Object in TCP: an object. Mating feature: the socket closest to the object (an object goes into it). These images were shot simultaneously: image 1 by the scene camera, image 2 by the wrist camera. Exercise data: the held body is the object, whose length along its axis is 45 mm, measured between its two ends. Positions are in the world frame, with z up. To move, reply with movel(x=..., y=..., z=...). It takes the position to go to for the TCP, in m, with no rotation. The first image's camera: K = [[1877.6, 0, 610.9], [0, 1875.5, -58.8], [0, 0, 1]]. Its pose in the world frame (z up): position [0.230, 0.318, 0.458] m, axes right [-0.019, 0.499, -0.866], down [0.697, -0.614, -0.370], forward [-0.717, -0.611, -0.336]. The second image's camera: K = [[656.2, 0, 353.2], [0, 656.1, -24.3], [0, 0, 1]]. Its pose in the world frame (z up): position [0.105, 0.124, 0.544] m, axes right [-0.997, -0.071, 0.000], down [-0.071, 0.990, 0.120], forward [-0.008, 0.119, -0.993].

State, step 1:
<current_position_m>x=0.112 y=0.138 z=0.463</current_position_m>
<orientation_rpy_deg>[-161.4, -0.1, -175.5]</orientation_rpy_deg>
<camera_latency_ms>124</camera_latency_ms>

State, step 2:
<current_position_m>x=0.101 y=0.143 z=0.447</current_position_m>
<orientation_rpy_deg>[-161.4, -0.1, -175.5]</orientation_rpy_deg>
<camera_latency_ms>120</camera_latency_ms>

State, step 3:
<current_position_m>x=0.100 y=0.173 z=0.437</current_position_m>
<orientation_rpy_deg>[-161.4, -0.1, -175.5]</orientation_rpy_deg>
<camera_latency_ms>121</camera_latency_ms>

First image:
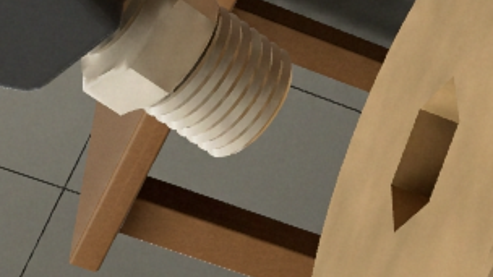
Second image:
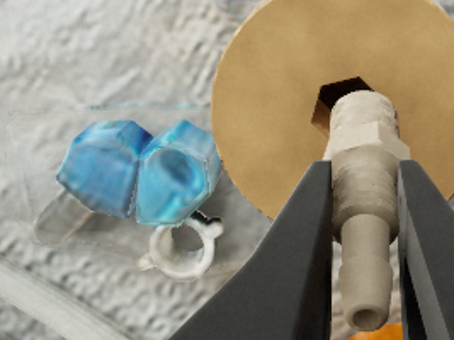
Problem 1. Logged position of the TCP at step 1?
x=0.112 y=0.138 z=0.463

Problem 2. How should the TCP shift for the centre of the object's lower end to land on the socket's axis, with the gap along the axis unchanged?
movel(x=0.103, y=0.179, z=0.437)

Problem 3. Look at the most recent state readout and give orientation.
[-161.4, -0.1, -175.5]
